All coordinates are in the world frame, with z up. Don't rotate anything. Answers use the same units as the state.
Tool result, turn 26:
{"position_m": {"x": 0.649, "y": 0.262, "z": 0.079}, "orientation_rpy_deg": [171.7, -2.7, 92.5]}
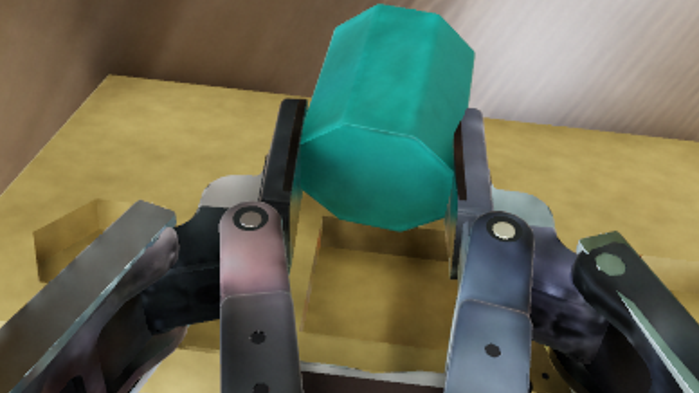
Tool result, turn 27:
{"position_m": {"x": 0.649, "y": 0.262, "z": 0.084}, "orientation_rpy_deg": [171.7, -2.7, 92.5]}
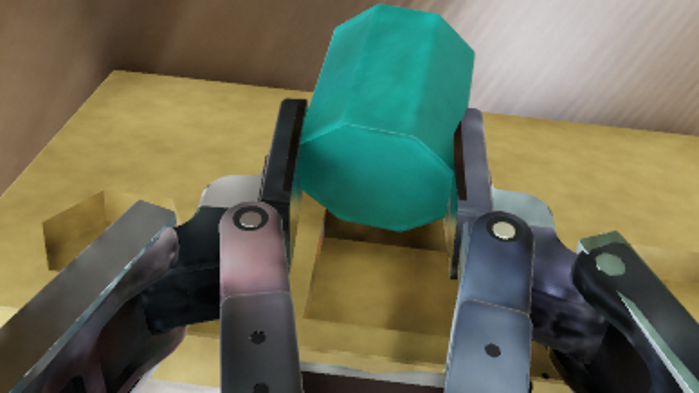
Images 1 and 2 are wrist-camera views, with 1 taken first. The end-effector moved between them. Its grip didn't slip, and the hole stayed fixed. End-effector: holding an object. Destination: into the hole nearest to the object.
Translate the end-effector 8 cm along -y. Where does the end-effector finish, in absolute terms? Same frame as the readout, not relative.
{"x": 0.649, "y": 0.182, "z": 0.084}
